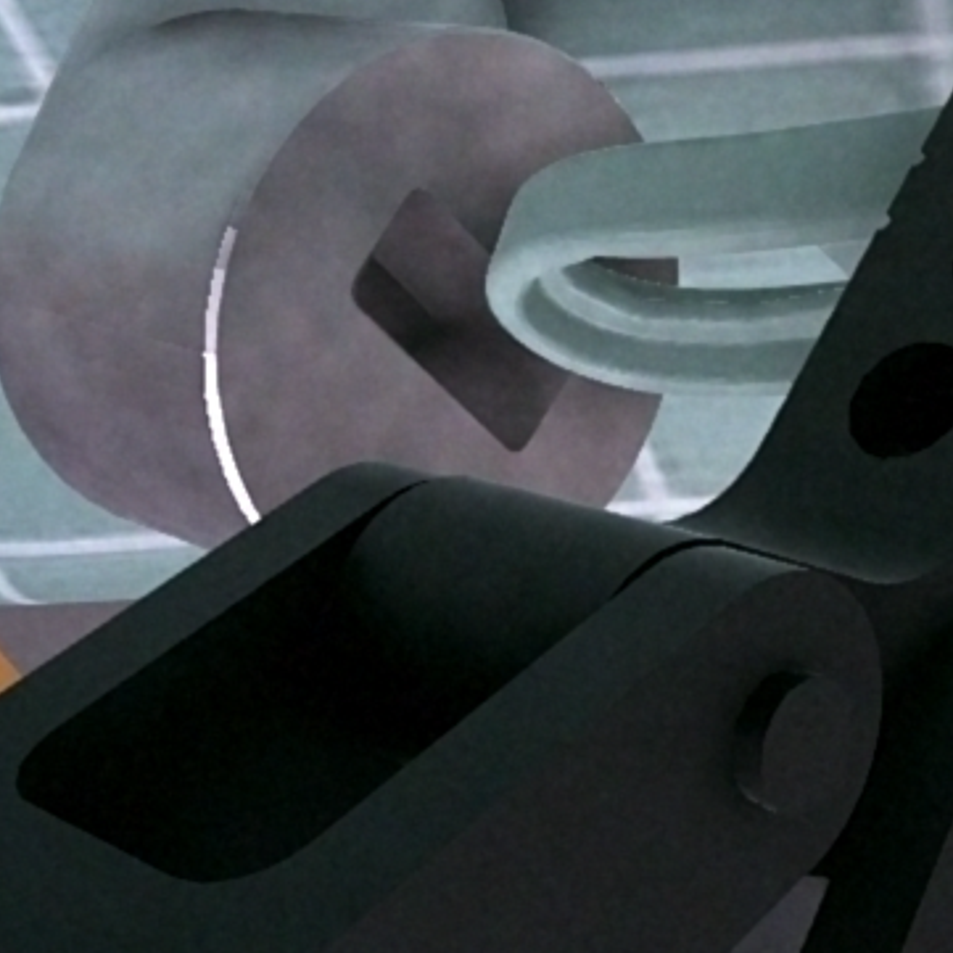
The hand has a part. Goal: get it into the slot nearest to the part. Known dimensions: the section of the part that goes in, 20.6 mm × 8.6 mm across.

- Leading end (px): (519, 288)
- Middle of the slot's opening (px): (469, 323)
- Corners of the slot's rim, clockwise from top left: (418, 180), (584, 353), (517, 459), (341, 290)
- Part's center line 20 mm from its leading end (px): (739, 266)
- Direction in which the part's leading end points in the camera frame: [-0.83, 0.09, 0.55]
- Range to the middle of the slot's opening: 16.6 cm
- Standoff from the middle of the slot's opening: 3 mm
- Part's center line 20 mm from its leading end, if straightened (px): (709, 325)
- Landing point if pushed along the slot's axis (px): (490, 282)
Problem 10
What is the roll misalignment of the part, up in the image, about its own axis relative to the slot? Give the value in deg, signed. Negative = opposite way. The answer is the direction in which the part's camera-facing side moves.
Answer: -2
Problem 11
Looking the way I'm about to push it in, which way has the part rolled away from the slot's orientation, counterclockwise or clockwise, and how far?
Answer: Counterclockwise, 2°.
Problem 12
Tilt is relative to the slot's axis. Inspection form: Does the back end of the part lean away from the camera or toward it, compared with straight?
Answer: The back end leans 7° away from the camera.
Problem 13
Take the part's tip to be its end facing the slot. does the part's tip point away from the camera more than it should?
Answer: no
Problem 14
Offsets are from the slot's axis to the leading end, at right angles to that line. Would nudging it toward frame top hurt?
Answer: Yes
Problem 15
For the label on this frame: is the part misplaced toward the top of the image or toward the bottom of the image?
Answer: Top
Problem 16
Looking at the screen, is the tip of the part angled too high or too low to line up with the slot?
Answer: Too low
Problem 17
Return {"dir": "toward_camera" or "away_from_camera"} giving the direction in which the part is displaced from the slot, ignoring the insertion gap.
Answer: {"dir": "away_from_camera"}
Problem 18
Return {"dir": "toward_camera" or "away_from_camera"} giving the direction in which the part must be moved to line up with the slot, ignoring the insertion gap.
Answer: {"dir": "toward_camera"}
